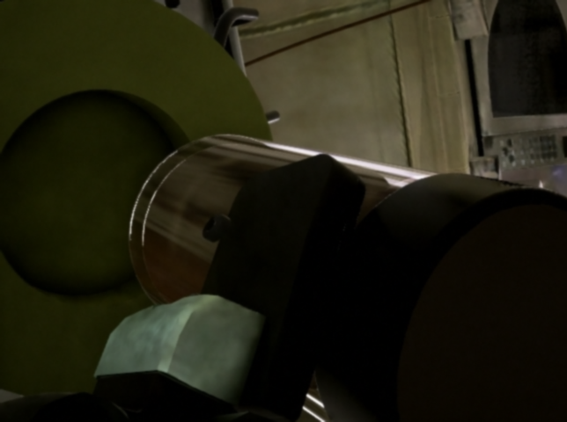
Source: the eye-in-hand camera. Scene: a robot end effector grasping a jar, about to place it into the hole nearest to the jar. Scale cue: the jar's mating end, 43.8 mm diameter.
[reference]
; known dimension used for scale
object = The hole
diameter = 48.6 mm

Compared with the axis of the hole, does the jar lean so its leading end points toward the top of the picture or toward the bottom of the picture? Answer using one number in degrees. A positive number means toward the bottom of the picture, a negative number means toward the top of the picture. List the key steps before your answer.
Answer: Leading end at (218, 229)
50 mm back along its center line: (342, 281)
If it were straight, that would be at (353, 270)
The difference has a component of 13.1 px toward the bottom of the picture
At about 5.66 px/mm, that's 13.1 / 5.66 = 2.3 mm
Its tail end leans asin(2.3 / 50) = 3° that way, so its leading end points toward the top of the picture
Answer: -3
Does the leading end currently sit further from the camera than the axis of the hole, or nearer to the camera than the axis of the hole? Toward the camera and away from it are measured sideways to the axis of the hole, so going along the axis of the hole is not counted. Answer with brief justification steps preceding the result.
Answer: Leading end at (218, 229), hole at (105, 199)
Gap along the axis ≈ 13.0 mm
Pushed straight in, it lands at (192, 221)
Its miss has a component of 90.2 px further from the camera
Scale that way ≈ 4.02 px/mm
Offset = 90.2 / 4.02 = 22.4 mm
Answer: Further
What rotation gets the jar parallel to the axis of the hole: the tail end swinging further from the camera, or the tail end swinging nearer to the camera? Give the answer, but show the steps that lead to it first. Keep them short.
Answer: Leading end at (218, 229)
50 mm back along its center line: (342, 281)
If it were straight, that would be at (353, 270)
The difference has a component of 6.3 px nearer to the camera
At about 4.37 px/mm, that's 6.3 / 4.37 = 1.4 mm
Its tail end leans asin(1.4 / 50) = 2° that way, so its leading end points further from the camera
Answer: Further
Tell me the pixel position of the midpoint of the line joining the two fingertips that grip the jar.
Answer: (402, 244)
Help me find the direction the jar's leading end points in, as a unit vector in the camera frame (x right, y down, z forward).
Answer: [-0.56, -0.16, 0.81]
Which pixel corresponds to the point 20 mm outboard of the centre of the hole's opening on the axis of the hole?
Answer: (141, 210)
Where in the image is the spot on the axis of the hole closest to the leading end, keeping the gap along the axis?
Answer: (127, 206)
